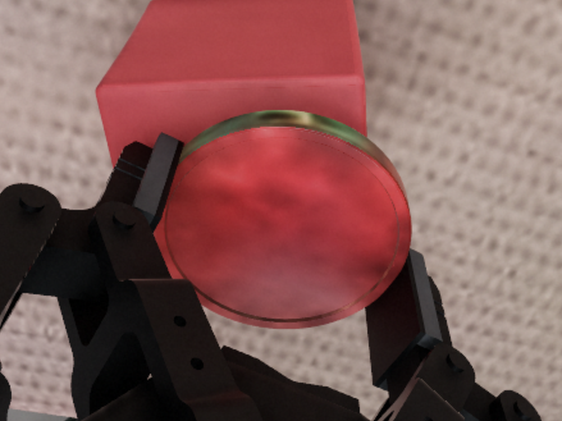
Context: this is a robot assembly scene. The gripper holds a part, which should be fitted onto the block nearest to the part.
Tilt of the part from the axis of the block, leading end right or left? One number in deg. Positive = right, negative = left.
+1
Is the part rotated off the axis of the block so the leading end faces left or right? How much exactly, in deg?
right, 1°
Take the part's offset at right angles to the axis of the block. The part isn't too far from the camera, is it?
Yes, it is.
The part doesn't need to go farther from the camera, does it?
No, it doesn't.
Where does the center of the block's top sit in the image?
(242, 196)
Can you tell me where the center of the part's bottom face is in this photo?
(282, 218)
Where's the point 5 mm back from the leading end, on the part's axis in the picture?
(282, 229)
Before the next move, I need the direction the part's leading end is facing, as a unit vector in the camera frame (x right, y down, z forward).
[0.03, -0.51, 0.86]
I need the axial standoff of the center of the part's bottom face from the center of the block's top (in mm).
2.3 mm
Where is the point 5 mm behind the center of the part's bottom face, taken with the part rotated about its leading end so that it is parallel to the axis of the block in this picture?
(282, 229)
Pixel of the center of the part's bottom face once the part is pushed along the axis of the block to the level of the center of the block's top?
(283, 213)
